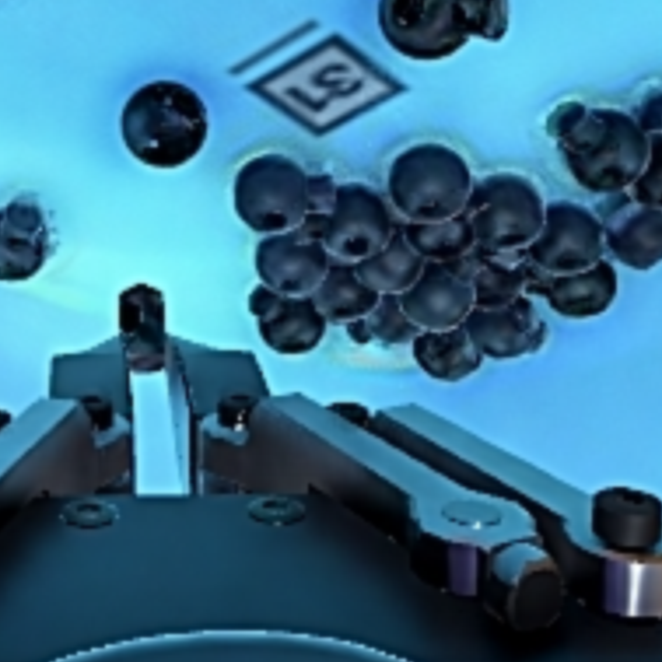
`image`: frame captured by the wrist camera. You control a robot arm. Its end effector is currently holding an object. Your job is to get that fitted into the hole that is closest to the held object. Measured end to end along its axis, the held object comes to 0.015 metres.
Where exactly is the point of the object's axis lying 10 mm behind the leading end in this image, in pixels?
[142, 335]

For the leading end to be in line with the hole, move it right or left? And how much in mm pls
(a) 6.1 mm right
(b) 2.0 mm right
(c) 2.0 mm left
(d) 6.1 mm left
a

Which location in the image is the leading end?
[140, 285]

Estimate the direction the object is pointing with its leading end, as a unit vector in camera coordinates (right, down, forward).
[-0.02, -0.85, 0.52]

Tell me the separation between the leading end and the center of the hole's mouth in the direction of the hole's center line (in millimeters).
36.3 mm

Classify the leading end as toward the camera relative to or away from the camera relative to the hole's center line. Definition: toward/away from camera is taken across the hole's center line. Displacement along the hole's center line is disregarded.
Toward

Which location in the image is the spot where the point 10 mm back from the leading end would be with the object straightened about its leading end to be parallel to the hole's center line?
[142, 334]

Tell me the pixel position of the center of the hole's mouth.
[165, 151]

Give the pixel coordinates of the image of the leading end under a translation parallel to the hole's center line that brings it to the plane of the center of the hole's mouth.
[133, 126]
